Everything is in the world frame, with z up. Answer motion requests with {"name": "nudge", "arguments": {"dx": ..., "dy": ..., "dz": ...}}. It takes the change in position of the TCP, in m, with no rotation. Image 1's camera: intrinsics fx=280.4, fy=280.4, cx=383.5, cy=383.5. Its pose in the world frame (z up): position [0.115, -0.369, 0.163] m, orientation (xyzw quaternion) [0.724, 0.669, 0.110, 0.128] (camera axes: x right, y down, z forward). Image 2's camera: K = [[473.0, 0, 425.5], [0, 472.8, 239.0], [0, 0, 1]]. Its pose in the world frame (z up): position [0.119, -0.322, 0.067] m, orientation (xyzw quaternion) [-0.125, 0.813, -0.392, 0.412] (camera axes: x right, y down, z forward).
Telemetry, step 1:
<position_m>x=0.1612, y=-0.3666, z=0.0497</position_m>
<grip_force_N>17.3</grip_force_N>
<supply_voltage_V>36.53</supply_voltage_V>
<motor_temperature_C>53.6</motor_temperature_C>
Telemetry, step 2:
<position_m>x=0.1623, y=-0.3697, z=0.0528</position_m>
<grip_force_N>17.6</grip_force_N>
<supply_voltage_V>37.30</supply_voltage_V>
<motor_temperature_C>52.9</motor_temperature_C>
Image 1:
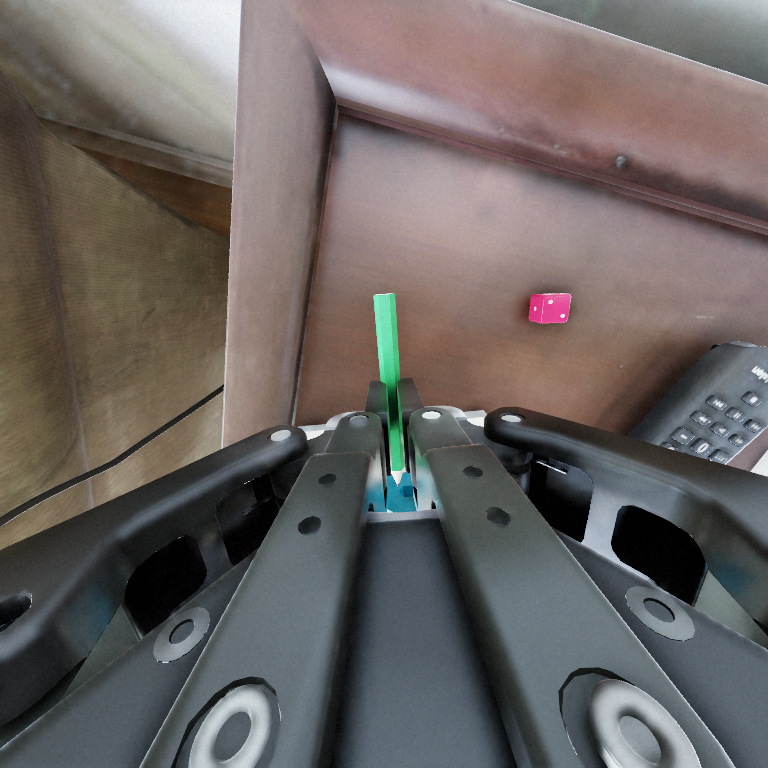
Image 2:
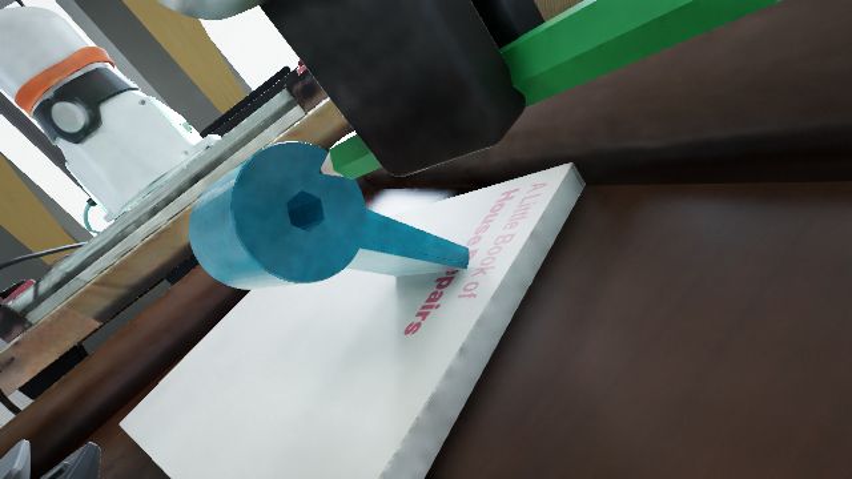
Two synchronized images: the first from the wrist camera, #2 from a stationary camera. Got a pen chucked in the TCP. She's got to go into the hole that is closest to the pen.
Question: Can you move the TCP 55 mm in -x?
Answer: {"name": "nudge", "arguments": {"dx": -0.0550, "dy": 0.0000, "dz": 0.0000}}
